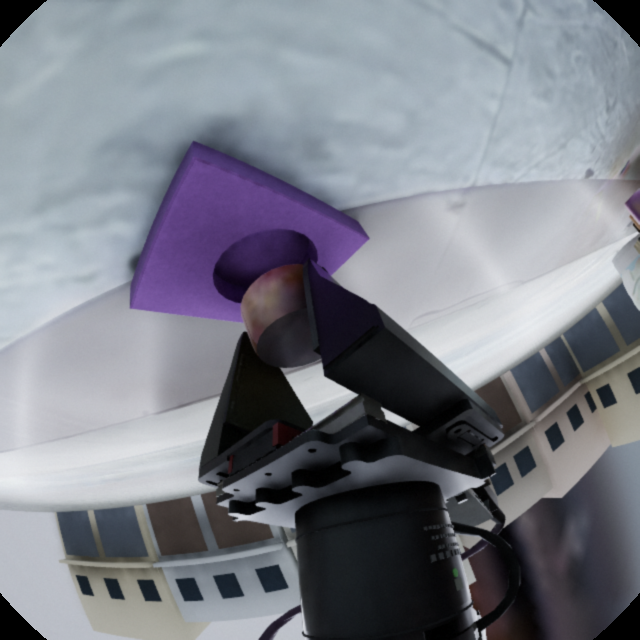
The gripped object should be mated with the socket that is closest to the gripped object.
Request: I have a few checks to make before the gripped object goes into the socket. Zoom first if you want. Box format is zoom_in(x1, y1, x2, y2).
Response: zoom_in(180, 200, 410, 430)
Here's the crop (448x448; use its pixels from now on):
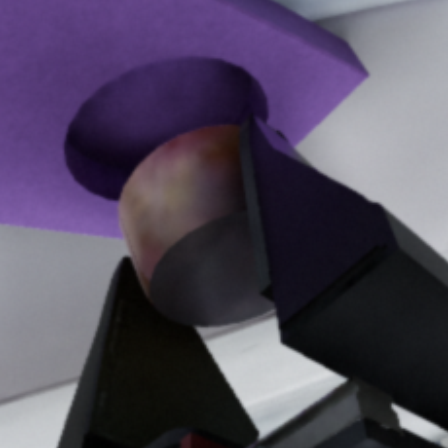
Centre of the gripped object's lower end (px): (210, 195)
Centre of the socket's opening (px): (168, 138)
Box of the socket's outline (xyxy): [63, 55, 268, 203]
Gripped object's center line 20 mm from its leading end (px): (228, 246)
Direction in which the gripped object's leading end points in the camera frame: [-0.32, -0.72, 0.61]
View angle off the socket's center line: 50 deg
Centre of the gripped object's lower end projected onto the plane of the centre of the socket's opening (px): (201, 171)

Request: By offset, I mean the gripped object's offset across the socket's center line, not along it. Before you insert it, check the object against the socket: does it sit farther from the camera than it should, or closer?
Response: Farther

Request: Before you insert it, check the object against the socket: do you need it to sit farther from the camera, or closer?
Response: Closer

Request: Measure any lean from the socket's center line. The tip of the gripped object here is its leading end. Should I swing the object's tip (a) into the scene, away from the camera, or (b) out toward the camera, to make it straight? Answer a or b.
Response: b

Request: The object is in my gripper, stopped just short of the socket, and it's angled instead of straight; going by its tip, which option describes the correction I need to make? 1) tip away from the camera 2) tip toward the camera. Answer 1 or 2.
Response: 2
